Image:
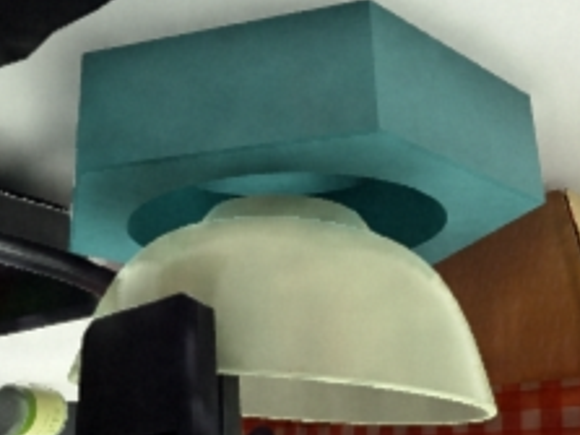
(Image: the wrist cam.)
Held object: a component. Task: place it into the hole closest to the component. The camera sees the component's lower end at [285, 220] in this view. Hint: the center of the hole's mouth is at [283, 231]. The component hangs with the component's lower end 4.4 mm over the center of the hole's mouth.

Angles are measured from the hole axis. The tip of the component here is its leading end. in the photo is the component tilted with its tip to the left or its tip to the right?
right
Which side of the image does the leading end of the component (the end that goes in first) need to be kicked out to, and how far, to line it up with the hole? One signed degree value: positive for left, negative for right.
5°
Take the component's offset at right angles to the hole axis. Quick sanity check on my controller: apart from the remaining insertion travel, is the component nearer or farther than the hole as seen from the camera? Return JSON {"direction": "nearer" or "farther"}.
{"direction": "nearer"}
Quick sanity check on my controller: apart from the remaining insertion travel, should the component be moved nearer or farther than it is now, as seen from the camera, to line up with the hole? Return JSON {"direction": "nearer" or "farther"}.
{"direction": "farther"}
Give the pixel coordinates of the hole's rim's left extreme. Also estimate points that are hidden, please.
[129, 235]
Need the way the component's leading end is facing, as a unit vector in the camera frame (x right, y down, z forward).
[0.09, -0.95, 0.31]
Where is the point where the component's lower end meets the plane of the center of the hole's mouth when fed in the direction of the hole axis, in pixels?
[284, 201]
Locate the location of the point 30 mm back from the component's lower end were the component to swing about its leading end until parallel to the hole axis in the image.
[290, 363]
